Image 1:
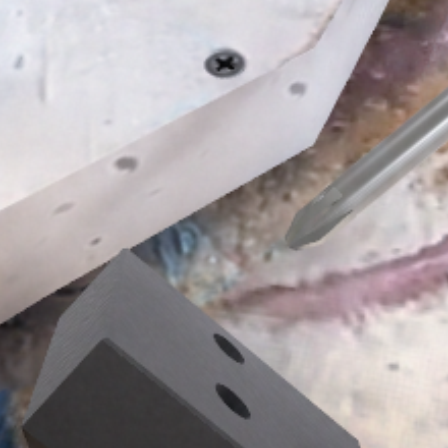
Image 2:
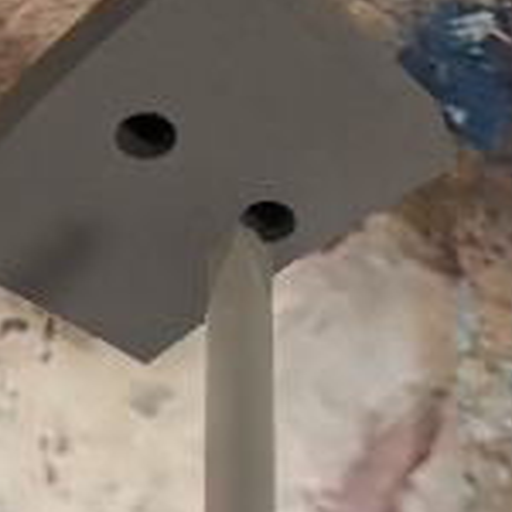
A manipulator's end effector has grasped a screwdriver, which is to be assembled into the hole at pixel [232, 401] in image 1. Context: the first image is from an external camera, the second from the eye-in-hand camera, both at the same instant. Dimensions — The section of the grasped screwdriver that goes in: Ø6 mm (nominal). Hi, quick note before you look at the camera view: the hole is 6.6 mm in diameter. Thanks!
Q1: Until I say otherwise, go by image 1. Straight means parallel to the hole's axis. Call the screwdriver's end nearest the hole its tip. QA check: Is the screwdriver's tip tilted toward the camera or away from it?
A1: The tip is tilted 13° toward the camera.
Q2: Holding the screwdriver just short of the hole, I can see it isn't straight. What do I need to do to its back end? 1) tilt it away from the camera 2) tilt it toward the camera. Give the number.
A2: 2
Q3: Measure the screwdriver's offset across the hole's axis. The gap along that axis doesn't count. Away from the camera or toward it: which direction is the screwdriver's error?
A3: Away from the camera.
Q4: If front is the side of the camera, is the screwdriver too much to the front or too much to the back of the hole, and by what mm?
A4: Too much to the back, 3.8 mm.
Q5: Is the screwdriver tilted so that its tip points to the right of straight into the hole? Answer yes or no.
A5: no
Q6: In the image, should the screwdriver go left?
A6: No
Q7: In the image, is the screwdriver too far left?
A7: Yes
